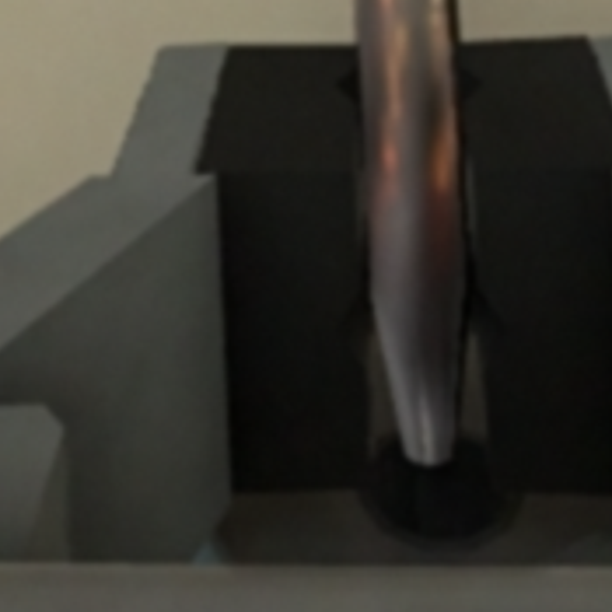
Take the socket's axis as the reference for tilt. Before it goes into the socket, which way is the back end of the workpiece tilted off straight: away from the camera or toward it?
The back end is tilted 7.2° away from the camera.

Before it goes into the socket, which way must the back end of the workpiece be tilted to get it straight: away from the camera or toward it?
The back end must be tilted 7.2° toward the camera.

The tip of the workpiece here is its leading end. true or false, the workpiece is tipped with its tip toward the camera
true
